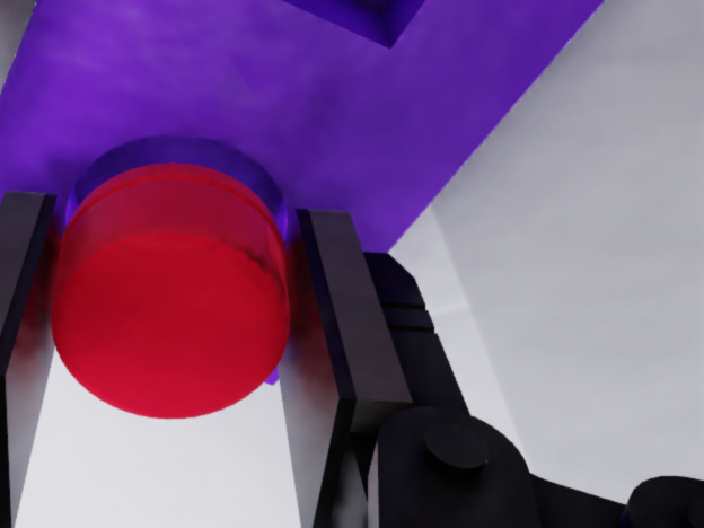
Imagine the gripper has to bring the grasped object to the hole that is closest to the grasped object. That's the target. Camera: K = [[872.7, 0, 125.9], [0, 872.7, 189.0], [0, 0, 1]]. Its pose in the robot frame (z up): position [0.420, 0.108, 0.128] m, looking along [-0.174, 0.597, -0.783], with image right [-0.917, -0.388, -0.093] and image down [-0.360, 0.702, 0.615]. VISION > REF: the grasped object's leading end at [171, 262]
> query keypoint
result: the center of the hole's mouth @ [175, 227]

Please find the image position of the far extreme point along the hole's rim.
[168, 306]
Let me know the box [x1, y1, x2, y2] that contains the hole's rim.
[65, 134, 287, 306]
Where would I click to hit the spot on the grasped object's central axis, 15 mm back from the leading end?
[168, 334]
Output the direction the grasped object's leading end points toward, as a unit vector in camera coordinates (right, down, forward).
[0.07, -0.49, 0.87]
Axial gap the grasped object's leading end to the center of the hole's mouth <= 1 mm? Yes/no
No
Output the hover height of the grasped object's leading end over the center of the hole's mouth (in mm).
11.7 mm
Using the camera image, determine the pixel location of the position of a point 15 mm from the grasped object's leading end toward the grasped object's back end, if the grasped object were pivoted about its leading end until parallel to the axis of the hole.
[164, 347]
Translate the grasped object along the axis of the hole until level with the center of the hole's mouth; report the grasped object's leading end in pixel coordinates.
[175, 207]
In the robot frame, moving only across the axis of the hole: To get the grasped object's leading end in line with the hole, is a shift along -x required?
Yes
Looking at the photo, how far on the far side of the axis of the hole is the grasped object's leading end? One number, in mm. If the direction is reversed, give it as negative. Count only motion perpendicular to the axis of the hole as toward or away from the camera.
-3.7
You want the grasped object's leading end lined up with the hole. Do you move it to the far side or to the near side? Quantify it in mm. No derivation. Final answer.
Far side, 3.7 mm
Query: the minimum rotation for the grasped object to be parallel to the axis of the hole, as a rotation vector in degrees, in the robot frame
[-8, -2, 0]
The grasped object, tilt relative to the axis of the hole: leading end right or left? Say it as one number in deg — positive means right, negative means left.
-1
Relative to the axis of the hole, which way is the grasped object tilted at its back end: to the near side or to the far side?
Near side
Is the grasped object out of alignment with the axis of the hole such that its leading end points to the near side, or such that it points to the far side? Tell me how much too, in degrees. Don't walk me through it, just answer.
Far side, 8°
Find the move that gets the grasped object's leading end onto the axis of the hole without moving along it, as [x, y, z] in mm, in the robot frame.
[-1.5, 3.4, 0.0]
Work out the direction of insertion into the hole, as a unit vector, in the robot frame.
[0.00, 0.00, -1.00]
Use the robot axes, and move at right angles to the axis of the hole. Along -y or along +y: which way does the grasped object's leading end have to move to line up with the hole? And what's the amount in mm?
+y, 3.4 mm
